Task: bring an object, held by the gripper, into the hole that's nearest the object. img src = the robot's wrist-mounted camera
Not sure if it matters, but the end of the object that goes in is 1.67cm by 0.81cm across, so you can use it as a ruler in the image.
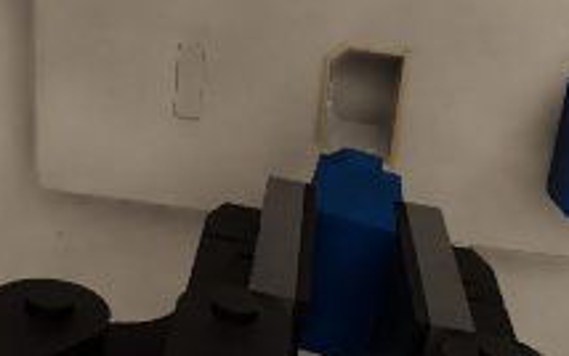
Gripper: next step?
Tilt the object's rear end 2° to the left and 7° further from the camera, pivoting on its leading end. Roll it 11° anticlockwise, as seen from its rear end. Move the object 1.9 mm to the right and 7.1 mm nearer to the camera. Then push it straight in.
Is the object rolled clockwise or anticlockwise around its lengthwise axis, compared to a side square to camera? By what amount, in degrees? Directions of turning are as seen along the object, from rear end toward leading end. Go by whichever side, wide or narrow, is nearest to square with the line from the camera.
16° clockwise
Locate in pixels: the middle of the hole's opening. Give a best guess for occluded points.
(361, 107)
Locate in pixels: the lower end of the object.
(341, 197)
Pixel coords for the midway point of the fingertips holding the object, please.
(339, 276)
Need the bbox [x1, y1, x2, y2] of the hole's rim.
[322, 51, 402, 163]
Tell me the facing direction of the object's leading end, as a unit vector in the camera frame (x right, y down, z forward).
[0.05, -0.34, 0.94]
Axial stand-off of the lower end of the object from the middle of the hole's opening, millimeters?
15.7 mm
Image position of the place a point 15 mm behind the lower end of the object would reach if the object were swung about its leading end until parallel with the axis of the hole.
(335, 257)
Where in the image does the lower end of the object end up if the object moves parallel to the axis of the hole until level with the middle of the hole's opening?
(346, 143)
